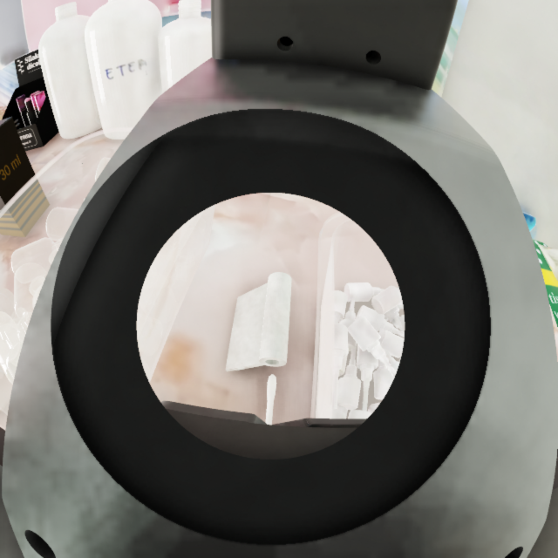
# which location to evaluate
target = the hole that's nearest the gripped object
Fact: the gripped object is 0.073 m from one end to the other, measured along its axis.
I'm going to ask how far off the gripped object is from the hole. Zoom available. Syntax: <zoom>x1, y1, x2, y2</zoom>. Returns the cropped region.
<zoom>230, 340, 330, 440</zoom>
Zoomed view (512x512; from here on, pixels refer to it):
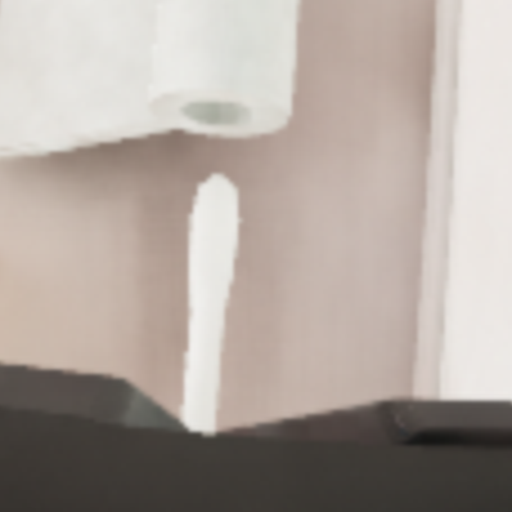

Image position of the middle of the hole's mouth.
[219, 113]

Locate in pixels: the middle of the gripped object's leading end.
[218, 177]

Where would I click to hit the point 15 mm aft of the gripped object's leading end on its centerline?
[205, 334]

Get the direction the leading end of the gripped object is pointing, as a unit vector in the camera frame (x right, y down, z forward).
[0.07, -0.80, 0.59]

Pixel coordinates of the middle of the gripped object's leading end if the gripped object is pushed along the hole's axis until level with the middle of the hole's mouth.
[222, 130]

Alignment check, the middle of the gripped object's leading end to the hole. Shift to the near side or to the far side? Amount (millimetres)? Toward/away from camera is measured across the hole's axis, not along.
5 mm to the near side

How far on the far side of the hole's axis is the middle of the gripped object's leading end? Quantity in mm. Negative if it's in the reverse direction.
+5

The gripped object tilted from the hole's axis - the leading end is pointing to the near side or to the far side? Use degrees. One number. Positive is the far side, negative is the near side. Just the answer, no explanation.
0

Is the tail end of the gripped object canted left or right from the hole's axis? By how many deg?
0°
